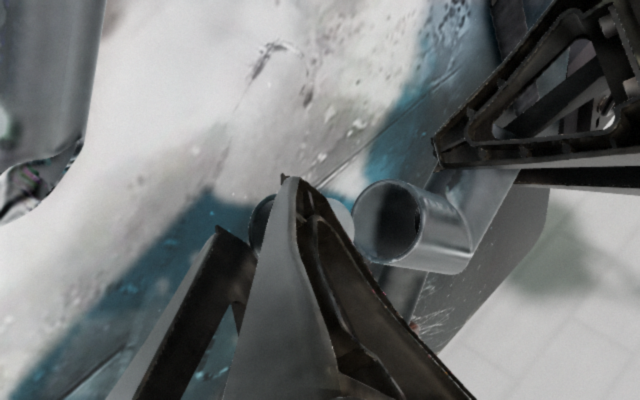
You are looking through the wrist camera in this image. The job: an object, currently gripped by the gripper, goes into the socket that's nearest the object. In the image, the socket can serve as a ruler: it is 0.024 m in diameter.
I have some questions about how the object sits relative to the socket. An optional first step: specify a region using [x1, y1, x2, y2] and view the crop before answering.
[250, 180, 440, 370]
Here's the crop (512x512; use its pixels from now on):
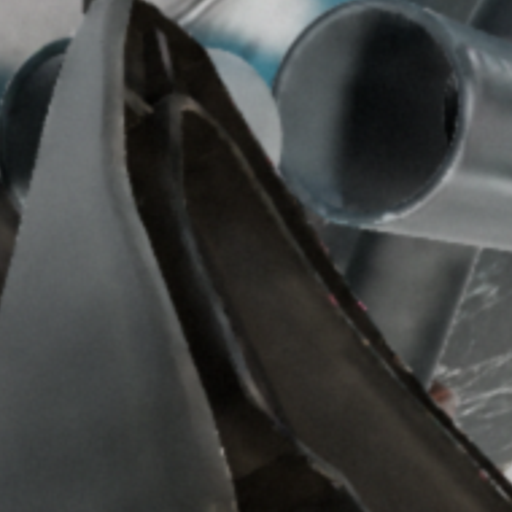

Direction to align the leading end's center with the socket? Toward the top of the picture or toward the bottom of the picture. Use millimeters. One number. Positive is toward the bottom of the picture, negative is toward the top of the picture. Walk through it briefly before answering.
Leading end at [203, 139], socket at [364, 109]
Gap along the axis ≈ 31.1 mm
Pushed straight in, it lands at [351, 171]
Its miss has a component of 63.4 px toward the bottom of the picture
Scale that way ≈ 8.4 px/mm
Offset = 63.4 / 8.4 = 7.5 mm
Final answer: -7.5

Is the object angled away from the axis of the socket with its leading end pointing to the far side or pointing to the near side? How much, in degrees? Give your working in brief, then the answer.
Leading end at [203, 139]
10 mm back along its center line: [153, 140]
If it were straight, that would be at [146, 127]
The difference has a component of 9.0 px to the near side
At about 8.08 px/mm, that's 9.0 / 8.08 = 1.1 mm
Its back end leans asin(1.1 / 10) = 6° that way, so its leading end points to the far side
Final answer: far side, 6°

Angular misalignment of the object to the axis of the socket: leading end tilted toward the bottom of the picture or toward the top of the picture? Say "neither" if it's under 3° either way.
up

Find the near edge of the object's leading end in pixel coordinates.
[283, 159]

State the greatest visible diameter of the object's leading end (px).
183 px

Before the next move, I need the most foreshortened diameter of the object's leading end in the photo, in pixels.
158 px

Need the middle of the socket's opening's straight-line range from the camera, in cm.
19.7 cm

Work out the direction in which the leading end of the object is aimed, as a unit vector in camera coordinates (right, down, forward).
[0.50, 0.04, 0.86]
